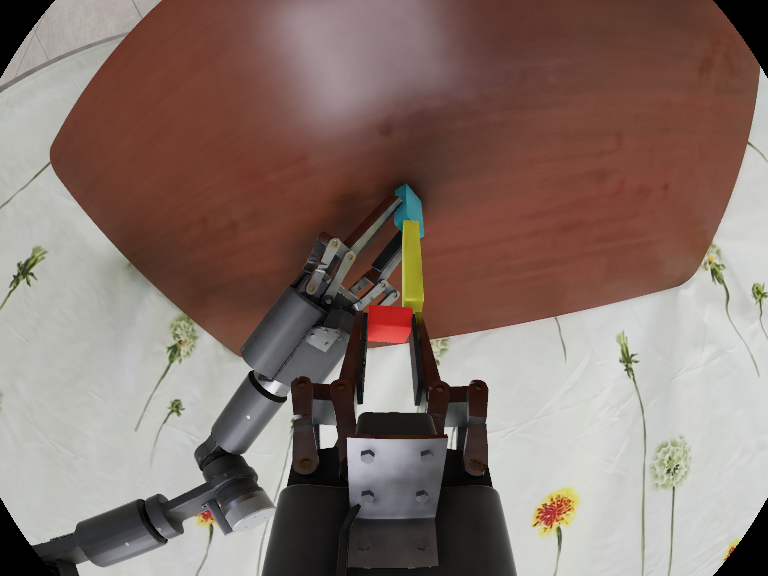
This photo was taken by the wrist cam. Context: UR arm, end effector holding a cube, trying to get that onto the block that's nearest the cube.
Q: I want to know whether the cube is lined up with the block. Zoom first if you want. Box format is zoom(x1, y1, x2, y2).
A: zoom(310, 240, 430, 360)
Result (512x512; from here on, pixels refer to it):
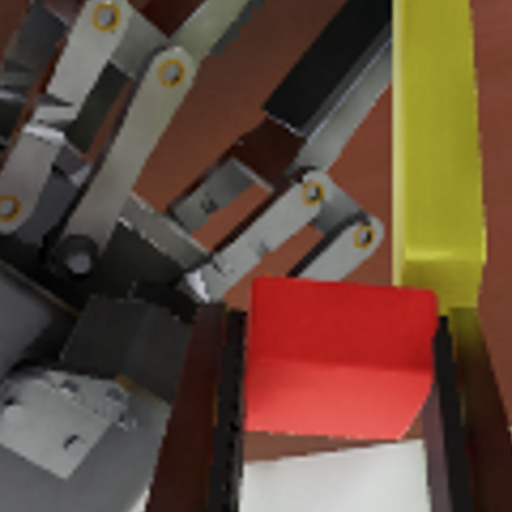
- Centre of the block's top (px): [437, 306]
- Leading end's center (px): [332, 319]
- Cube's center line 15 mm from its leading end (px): [331, 404]
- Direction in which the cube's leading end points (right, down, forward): [0.02, -0.86, 0.51]
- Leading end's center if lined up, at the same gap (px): [437, 321]
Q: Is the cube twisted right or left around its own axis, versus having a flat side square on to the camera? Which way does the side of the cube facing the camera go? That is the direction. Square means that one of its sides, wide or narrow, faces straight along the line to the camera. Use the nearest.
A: Right
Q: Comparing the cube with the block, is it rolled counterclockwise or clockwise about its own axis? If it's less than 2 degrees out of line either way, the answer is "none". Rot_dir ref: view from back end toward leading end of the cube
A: Clockwise
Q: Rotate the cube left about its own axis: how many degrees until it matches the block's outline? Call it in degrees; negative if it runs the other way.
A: +7.6
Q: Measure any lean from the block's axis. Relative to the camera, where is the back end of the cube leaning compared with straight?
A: Away from the camera
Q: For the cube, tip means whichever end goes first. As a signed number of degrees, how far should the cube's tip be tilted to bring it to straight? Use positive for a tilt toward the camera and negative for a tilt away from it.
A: -9.4°
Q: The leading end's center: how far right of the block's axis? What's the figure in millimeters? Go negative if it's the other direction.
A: -17.3
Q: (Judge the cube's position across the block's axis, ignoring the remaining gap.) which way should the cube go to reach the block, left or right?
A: right
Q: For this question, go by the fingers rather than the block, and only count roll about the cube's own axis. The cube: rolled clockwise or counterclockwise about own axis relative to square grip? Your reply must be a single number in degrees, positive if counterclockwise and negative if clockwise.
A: -7.5
